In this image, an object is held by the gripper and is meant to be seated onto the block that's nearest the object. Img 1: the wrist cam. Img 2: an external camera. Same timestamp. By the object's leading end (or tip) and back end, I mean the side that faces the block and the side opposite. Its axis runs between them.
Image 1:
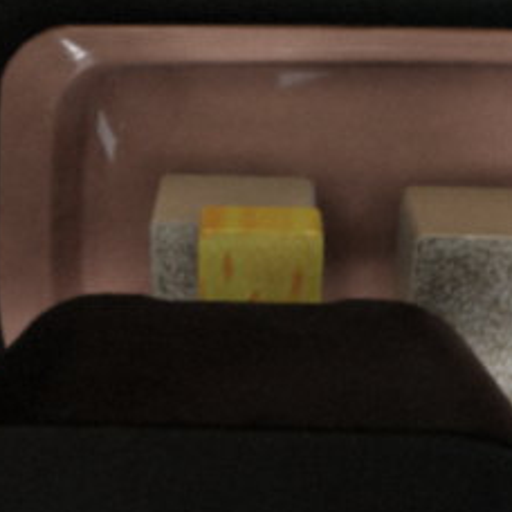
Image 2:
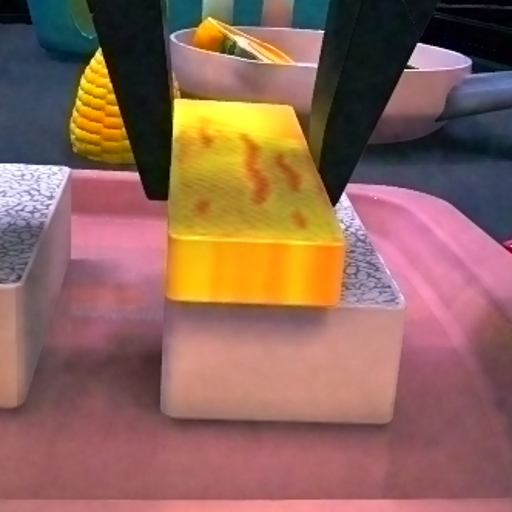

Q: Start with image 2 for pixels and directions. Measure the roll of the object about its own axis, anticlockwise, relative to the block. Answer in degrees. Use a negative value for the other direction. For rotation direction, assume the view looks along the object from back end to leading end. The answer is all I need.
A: 1

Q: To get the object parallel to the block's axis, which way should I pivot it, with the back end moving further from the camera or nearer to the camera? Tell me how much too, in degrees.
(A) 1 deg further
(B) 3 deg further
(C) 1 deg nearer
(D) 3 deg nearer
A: B

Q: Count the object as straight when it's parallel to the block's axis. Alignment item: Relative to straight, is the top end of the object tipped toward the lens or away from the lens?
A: The top end is tipped 3° toward the lens.

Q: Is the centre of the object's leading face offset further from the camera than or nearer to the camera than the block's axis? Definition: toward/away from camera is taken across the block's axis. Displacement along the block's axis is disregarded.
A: Nearer

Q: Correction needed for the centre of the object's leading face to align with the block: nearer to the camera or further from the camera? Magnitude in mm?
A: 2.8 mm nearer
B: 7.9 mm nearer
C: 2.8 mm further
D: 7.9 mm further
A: C

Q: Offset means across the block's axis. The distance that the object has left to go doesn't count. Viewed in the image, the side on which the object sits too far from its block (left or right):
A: Left

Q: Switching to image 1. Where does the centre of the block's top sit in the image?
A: [231, 350]

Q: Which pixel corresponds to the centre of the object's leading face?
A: [258, 352]

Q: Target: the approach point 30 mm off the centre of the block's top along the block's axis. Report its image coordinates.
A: [225, 456]

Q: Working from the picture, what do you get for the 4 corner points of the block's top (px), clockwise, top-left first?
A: [147, 219], [321, 225], [305, 464], [153, 459]

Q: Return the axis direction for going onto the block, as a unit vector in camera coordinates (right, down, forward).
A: [0.01, -0.38, 0.93]

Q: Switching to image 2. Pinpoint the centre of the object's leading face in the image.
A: [239, 212]

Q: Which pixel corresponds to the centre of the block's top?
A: [271, 226]

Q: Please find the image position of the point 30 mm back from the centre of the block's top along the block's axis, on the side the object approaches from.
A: [283, 63]

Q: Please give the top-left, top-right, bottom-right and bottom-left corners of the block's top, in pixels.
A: [173, 171], [344, 179], [412, 305], [162, 295]

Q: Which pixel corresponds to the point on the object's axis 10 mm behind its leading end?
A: [243, 159]

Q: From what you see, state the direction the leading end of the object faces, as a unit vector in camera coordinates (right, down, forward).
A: [-0.08, 0.93, 0.36]

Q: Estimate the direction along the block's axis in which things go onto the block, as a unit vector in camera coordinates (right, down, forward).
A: [-0.06, 0.95, 0.31]

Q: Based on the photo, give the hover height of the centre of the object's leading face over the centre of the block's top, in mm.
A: 3.1

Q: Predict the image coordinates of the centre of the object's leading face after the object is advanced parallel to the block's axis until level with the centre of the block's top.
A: [238, 228]

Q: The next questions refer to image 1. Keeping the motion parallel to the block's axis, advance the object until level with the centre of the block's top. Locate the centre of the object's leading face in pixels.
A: [258, 343]

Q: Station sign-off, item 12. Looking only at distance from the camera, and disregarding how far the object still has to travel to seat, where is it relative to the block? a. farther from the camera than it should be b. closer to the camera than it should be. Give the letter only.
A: b
